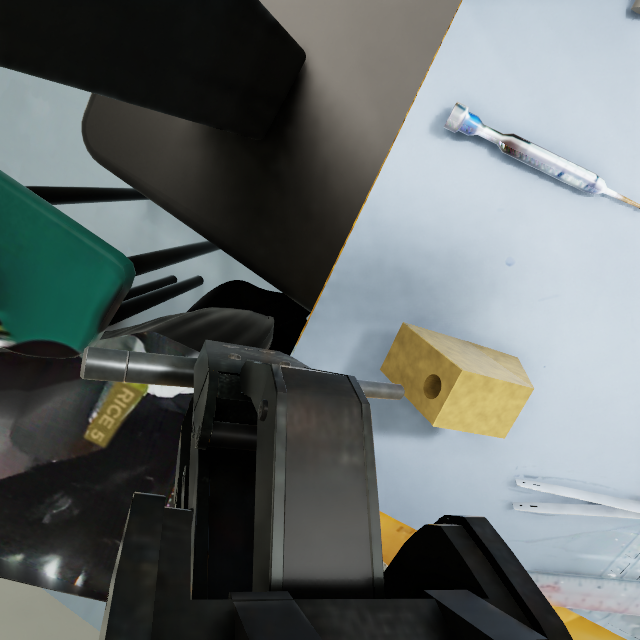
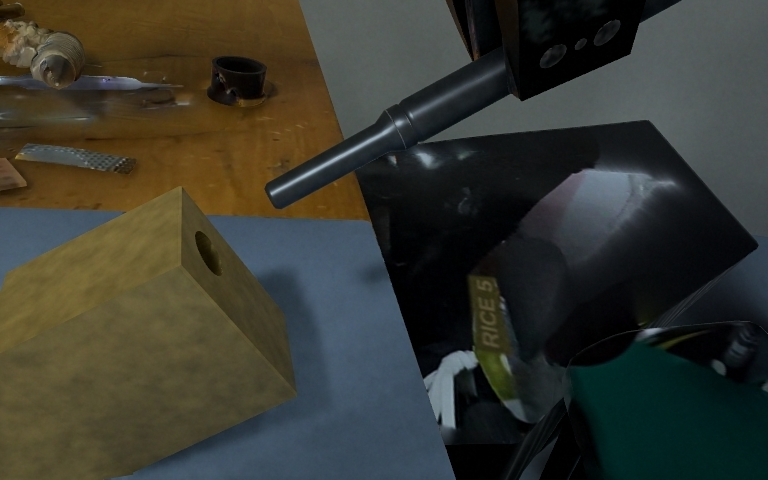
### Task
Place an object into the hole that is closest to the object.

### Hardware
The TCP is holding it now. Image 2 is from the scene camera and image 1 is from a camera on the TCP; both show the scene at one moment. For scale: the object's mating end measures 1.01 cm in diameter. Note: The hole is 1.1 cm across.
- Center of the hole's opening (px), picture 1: (432, 386)
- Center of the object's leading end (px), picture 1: (400, 392)
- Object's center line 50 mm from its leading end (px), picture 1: (289, 381)
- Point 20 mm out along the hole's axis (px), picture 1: (396, 378)
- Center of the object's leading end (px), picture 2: (270, 198)
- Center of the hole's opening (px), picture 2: (209, 253)
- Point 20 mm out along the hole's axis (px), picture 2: (290, 213)
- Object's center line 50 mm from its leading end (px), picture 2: (469, 89)
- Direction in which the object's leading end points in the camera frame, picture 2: [-0.88, 0.48, -0.02]
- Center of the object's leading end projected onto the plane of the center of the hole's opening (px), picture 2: (201, 232)
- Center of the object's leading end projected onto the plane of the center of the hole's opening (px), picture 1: (431, 398)
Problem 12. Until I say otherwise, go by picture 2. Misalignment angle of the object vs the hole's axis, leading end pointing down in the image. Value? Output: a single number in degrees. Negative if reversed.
2
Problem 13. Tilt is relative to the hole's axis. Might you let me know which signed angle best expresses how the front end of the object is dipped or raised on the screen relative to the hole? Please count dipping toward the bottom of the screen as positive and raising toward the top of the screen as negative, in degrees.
+2°
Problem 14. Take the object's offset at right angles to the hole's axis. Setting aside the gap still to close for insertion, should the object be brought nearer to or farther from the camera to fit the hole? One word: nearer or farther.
nearer
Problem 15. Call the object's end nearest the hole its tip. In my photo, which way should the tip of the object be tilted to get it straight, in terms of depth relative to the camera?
Away from the camera
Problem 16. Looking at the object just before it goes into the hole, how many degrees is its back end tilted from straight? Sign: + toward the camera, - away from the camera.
-6°
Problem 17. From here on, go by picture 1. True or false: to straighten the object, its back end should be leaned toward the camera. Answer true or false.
true
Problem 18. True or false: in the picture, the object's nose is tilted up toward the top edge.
True
